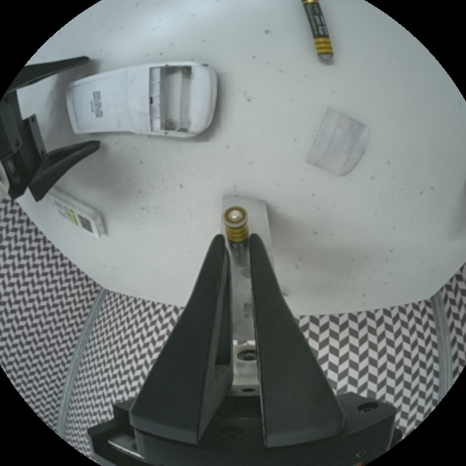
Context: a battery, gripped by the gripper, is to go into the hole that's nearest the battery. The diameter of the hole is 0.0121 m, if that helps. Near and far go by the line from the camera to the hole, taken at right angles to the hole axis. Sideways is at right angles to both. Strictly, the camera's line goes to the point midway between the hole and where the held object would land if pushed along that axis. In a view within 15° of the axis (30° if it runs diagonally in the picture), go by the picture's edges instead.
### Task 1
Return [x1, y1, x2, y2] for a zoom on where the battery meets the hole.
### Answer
[210, 210, 310, 310]
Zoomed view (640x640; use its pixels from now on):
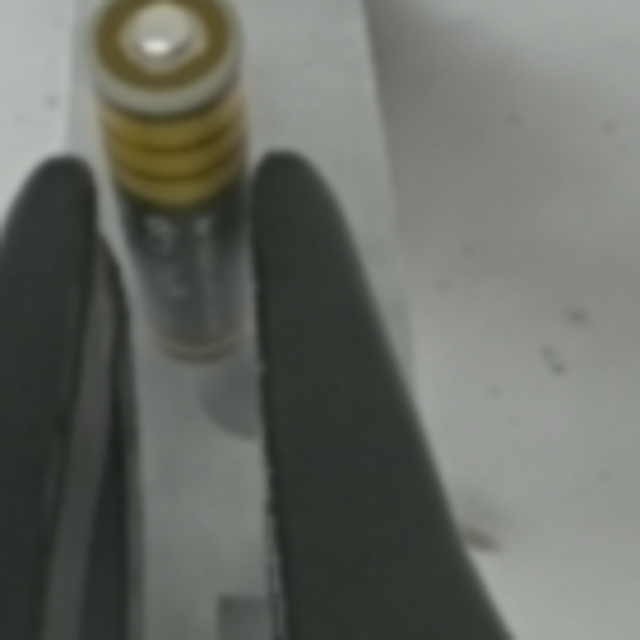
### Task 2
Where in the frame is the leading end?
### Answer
x=199, y=319
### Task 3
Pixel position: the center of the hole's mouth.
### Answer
x=256, y=386
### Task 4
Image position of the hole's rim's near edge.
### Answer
x=236, y=437
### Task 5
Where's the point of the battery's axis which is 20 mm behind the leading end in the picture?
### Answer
x=185, y=214
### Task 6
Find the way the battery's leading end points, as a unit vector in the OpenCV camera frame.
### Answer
[0.09, 0.53, 0.84]
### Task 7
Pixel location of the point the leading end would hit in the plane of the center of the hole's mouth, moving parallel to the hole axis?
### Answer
x=184, y=363
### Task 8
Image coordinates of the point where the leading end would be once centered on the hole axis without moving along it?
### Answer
x=275, y=342
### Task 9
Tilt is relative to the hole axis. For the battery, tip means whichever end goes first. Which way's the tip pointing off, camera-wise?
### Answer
Away from the camera.
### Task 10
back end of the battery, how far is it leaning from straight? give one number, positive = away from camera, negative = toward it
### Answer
-12°
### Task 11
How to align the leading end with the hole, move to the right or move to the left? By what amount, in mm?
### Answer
right, 7.4 mm
